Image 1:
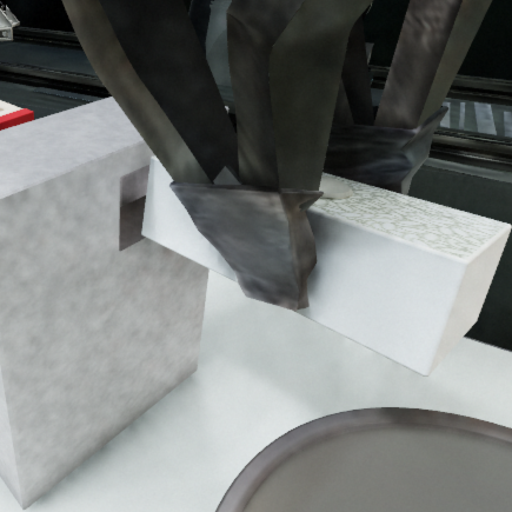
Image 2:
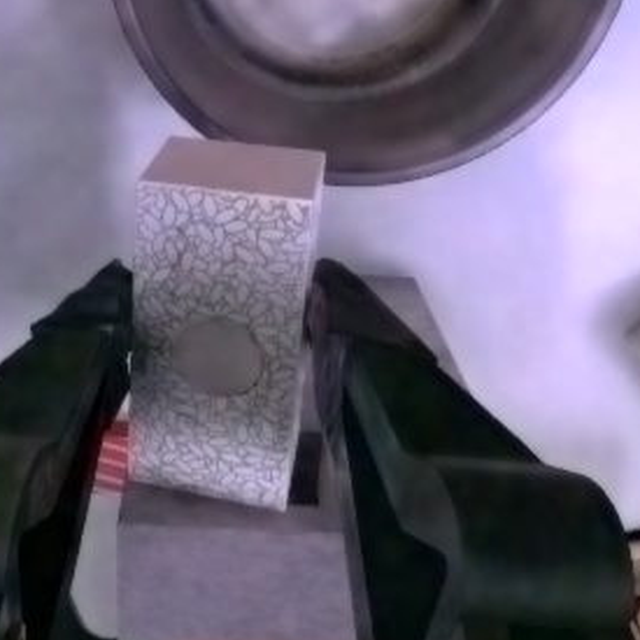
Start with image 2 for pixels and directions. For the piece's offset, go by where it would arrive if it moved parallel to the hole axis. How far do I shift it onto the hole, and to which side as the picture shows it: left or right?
7.5 mm to the right

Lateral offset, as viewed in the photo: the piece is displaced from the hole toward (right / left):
Left

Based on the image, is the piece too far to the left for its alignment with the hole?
Yes

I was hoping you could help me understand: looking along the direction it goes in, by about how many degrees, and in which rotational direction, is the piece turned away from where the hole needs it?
12° clockwise

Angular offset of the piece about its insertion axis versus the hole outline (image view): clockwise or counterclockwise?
clockwise

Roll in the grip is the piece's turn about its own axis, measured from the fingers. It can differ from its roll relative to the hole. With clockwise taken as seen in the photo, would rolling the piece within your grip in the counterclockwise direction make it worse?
No

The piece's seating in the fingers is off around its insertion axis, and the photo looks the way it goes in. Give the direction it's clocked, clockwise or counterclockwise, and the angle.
clockwise, 11°

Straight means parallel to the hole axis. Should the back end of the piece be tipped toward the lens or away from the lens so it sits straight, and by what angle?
Away from the lens, 5°
